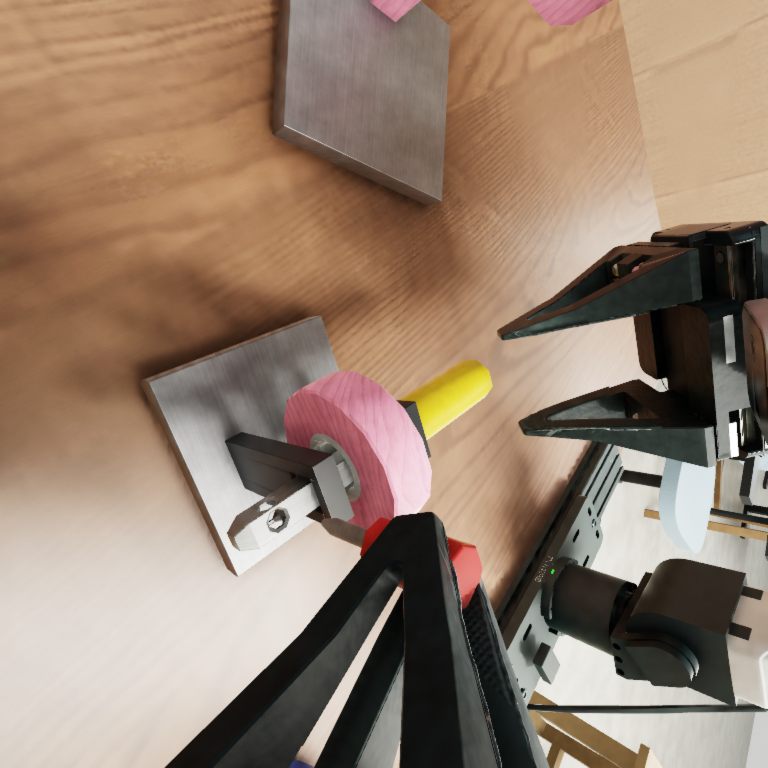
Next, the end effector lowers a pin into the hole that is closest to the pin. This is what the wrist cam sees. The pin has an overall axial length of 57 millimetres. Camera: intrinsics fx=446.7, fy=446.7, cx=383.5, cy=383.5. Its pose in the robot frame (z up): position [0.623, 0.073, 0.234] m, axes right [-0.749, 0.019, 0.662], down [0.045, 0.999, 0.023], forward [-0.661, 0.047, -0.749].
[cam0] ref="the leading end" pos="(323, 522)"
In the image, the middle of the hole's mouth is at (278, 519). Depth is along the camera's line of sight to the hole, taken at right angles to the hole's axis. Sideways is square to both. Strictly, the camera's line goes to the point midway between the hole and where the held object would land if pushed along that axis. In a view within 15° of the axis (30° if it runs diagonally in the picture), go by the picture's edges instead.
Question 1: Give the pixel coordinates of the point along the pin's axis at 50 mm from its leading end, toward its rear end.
(442, 569)

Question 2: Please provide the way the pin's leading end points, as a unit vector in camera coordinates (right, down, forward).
[-0.68, 0.00, 0.73]

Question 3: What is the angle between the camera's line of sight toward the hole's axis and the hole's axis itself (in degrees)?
33 degrees

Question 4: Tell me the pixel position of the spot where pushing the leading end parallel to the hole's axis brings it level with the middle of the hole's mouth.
(287, 505)

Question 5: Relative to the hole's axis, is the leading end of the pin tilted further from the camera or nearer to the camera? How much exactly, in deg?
Nearer, 1 degree

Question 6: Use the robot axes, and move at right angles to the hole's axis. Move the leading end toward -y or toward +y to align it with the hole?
+y

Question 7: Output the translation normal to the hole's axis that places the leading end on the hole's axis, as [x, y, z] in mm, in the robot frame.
[3.7, 4.4, 0.0]

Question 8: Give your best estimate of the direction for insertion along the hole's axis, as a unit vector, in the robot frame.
[0.00, 0.00, -1.00]

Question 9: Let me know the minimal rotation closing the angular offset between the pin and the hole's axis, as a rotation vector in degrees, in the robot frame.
[-1, 2, 0]

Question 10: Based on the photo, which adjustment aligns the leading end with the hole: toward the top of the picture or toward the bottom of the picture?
Down

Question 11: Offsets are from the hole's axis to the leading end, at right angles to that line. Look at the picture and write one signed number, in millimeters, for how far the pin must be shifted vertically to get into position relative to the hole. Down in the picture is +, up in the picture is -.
+5.7 mm

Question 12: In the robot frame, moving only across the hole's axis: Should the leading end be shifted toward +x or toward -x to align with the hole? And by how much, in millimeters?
+x, 3.7 mm

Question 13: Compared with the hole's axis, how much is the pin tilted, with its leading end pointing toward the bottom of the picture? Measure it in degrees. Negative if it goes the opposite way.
2
